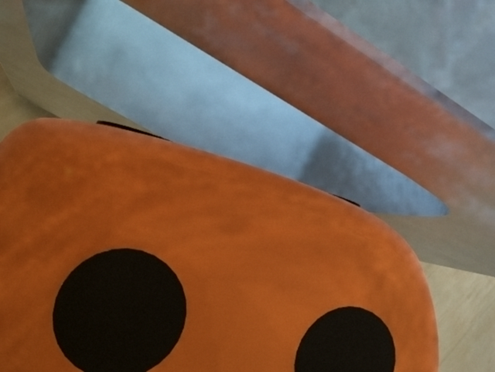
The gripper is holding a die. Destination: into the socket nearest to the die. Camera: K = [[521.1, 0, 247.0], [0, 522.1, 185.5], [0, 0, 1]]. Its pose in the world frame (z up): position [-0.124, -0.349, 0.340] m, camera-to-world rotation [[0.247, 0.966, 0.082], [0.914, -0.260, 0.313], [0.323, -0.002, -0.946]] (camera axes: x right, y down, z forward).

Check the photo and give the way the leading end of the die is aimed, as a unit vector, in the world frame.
[-0.85, 0.53, 0.03]
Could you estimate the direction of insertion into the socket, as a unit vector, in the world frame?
[-0.74, 0.67, 0.00]
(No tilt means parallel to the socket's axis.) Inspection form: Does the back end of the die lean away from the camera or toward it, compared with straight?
The back end leans 4° away from the camera.
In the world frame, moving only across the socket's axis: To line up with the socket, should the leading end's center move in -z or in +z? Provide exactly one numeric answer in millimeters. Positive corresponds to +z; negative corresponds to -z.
-6.7
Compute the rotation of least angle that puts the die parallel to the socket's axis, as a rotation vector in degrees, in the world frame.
[-1, -1, -10]
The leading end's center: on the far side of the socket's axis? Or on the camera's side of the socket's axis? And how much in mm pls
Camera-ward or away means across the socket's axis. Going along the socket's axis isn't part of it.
5.8 mm to the camera's side
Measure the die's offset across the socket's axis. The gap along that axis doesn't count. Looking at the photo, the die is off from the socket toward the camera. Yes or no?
Yes
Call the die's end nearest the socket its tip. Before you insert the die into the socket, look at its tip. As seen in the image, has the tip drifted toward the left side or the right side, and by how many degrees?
The left side, 10 degrees
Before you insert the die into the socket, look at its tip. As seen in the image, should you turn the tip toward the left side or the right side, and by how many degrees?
The right side, 10 degrees
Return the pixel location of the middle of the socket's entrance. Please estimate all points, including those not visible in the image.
(208, 128)
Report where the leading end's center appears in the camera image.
(216, 167)
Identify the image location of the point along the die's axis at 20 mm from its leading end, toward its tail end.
(189, 258)
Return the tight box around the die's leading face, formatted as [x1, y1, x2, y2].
[50, 110, 379, 214]
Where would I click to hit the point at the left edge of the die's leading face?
(54, 118)
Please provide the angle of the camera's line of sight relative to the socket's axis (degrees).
78
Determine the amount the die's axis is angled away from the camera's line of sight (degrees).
85
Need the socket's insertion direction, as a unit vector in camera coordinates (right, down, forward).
[0.43, -0.89, 0.15]
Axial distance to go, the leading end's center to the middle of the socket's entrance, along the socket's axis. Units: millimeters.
8.1 mm
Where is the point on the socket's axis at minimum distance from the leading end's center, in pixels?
(192, 159)
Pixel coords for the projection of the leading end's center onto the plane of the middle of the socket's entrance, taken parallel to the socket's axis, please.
(233, 134)
